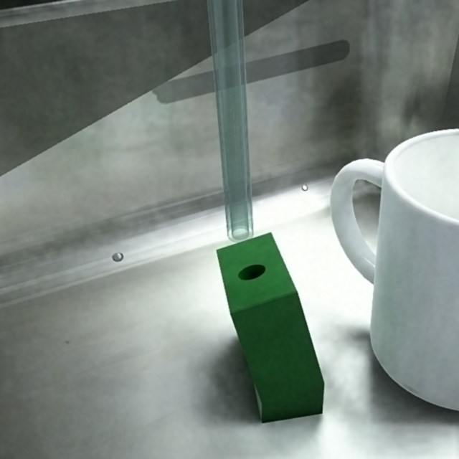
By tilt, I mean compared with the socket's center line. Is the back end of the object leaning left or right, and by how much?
Right, 11°

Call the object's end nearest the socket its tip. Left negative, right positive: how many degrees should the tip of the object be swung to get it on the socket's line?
11°

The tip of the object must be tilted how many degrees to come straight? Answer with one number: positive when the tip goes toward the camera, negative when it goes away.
+18°

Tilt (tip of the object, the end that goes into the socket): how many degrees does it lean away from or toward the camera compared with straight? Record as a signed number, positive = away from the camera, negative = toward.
18°

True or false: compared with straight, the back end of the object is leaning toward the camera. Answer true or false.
true

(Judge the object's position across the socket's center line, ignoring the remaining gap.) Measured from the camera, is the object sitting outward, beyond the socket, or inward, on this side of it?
Inward
